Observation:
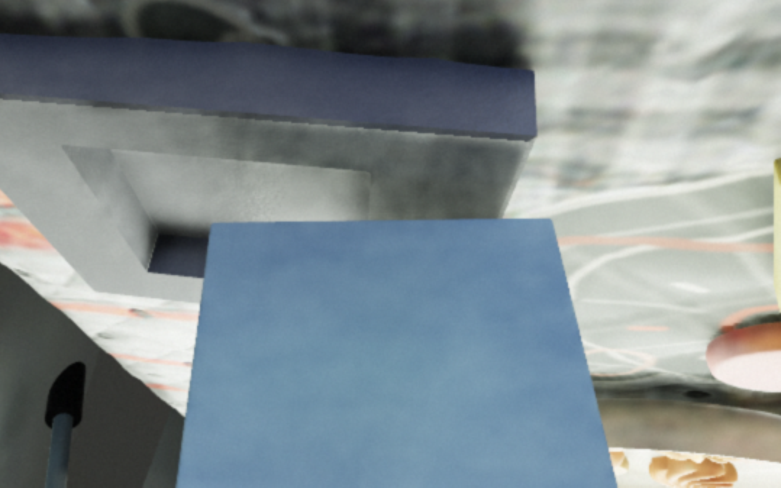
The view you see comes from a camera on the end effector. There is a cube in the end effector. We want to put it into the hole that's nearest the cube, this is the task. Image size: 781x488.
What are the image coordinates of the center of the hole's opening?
[236, 232]
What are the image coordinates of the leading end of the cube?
[374, 298]
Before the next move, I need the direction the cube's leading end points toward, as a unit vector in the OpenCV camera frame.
[0.01, -0.81, 0.59]
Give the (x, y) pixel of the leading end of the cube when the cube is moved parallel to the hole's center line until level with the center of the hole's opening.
[379, 243]
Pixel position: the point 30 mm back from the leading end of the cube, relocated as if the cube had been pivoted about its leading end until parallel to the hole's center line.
[360, 447]
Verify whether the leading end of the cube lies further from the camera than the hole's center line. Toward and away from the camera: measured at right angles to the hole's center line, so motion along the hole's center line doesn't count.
no
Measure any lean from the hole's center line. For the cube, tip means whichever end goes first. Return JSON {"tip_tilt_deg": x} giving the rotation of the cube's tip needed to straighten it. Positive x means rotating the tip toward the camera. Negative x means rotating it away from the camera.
{"tip_tilt_deg": 7}
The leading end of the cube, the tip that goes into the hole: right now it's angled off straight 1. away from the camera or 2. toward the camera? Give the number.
1
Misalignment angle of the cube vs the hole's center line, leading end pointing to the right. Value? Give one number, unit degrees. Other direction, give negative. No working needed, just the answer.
-6
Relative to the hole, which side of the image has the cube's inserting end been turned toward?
Left
